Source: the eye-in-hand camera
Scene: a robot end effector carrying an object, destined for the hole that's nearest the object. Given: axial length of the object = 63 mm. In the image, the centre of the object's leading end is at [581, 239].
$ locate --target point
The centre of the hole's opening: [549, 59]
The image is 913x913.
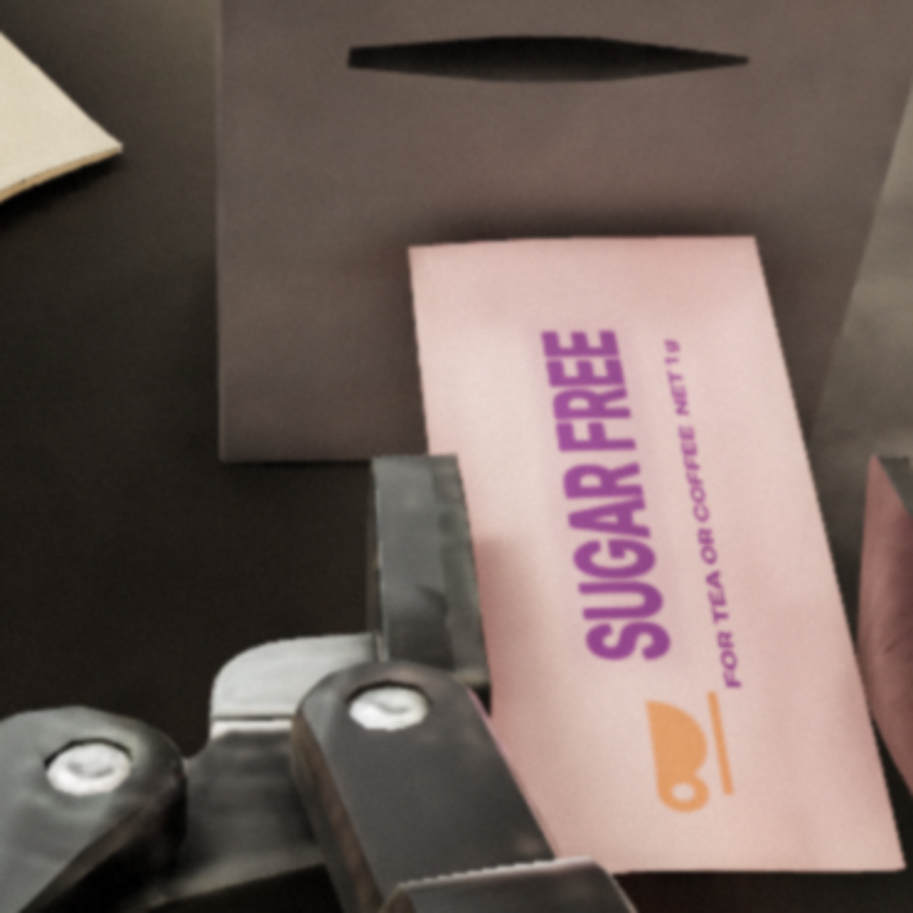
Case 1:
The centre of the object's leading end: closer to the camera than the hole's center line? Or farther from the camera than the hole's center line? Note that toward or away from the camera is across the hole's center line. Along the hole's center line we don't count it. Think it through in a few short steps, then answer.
Leading end at [581, 239], hole at [549, 59]
Gap along the axis ≈ 2.1 mm
Pushed straight in, it lands at [578, 224]
Its miss has a component of 167.0 px farther from the camera
Scale that way ≈ 7.48 px/mm
Offset = 167.0 / 7.48 = 22.3 mm
=> Farther
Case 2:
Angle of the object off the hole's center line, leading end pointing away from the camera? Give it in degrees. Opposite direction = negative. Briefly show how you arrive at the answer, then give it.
If it were straight, the object would be seen about 46° from end-on
It's seen about 54° from end-on
Its tail end leans 54 - 46 = 8° farther from the camera, so its leading end points closer to the camera
=> -8
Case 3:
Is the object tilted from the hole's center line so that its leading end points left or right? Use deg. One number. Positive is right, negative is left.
2
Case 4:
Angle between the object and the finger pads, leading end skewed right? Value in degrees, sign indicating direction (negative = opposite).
-2
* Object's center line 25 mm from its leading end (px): [617, 459]
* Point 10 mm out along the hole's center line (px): [564, 130]
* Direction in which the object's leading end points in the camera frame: [-0.04, -0.74, 0.67]
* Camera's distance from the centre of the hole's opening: 18.5 cm
